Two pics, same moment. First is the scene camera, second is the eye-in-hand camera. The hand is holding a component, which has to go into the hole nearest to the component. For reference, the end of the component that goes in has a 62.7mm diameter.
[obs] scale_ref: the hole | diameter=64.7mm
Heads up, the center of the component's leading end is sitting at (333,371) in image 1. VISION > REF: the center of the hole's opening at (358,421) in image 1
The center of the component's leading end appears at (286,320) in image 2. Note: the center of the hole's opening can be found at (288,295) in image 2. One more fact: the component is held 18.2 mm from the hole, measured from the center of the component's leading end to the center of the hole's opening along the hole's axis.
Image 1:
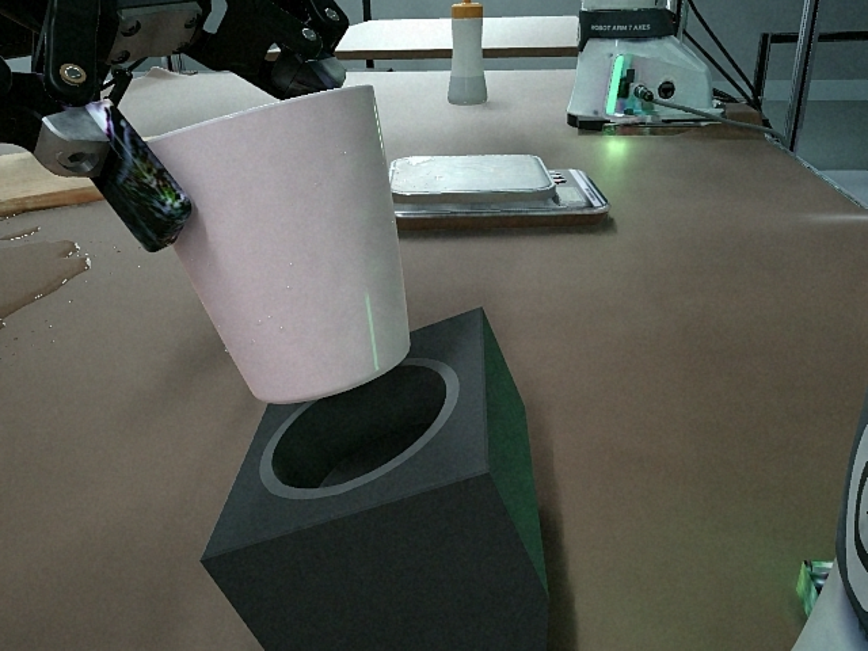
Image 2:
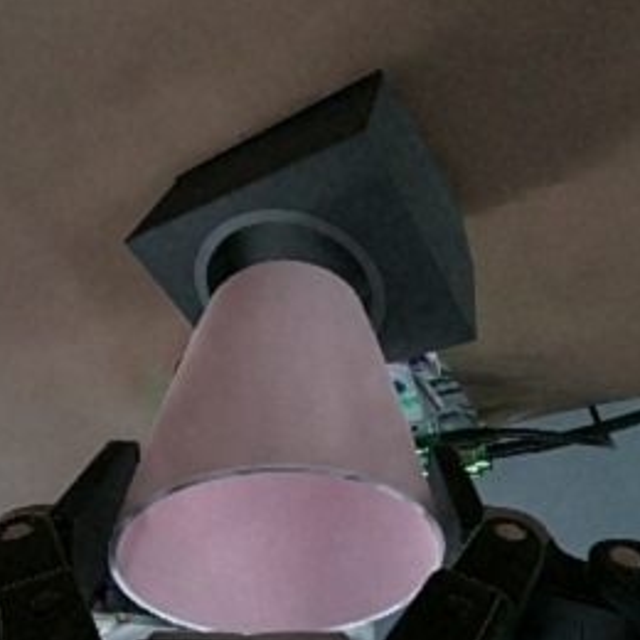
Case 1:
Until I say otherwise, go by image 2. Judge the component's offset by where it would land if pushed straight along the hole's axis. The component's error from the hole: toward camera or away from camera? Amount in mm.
Toward camera, 5 mm.

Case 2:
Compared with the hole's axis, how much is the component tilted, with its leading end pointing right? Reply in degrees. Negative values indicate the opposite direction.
-12

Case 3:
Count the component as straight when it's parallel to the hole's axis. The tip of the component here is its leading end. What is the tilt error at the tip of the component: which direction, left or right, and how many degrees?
Left, 12°

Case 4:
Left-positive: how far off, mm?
-3 mm

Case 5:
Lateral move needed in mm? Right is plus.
-3 mm
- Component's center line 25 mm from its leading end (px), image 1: (311,301)
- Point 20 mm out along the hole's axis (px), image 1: (332,374)
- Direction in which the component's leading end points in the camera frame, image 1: [0.26, 0.93, 0.25]
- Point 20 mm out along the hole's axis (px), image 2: (274,330)
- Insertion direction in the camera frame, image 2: [0.18, -0.57, 0.80]
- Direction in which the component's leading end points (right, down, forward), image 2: [-0.05, -0.59, 0.81]
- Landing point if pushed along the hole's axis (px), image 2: (297,289)
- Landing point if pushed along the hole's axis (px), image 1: (357,414)

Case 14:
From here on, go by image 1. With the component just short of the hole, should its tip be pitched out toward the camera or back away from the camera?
Back away from the camera

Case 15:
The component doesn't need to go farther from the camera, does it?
No, it doesn't.
